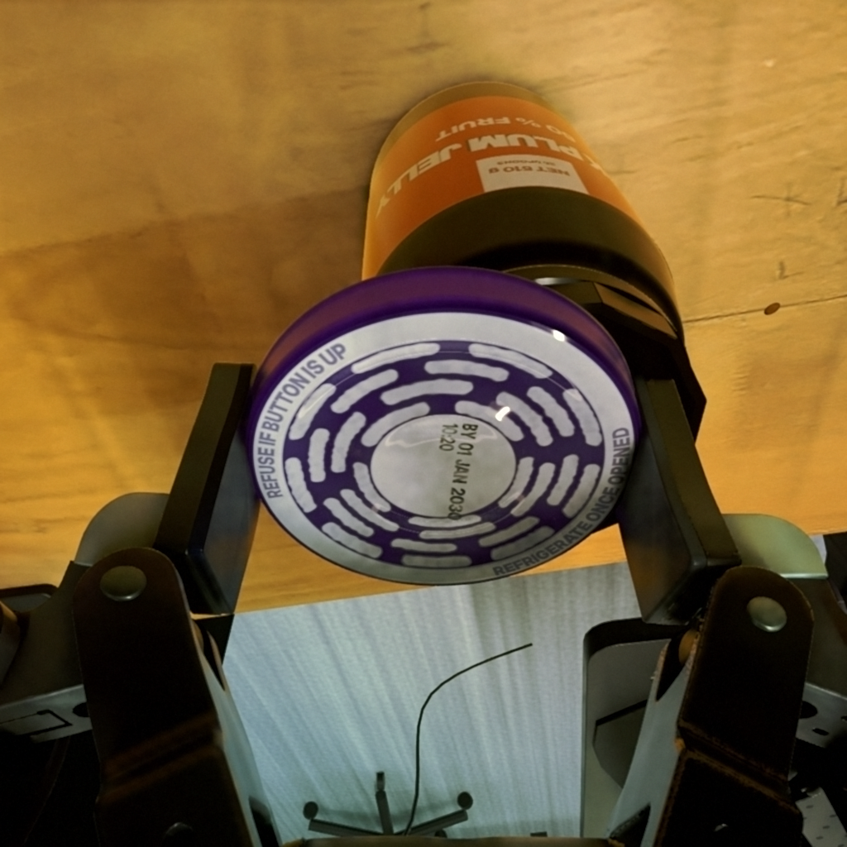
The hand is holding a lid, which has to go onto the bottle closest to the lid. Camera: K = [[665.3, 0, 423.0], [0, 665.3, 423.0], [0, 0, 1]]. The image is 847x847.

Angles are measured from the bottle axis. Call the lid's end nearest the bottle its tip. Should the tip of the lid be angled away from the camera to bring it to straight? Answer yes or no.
yes
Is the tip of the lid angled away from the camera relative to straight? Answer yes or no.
no
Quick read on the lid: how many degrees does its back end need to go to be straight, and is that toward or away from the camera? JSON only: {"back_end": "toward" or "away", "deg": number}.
{"back_end": "toward", "deg": 2}
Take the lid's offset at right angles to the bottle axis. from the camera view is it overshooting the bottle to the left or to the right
to the left
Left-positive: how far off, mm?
18 mm
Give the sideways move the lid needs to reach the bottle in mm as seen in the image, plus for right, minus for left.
+18 mm
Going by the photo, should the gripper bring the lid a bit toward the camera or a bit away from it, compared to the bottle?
A bit away from the camera, 9 mm.
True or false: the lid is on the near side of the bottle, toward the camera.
True
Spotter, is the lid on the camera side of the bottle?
Yes
